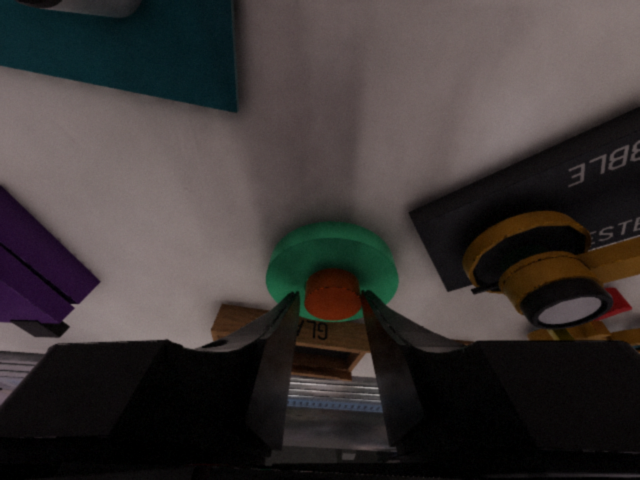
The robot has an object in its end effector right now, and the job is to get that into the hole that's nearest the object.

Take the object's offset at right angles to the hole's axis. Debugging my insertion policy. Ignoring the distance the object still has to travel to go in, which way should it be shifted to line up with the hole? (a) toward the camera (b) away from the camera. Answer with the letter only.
b
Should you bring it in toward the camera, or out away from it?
Out away from it
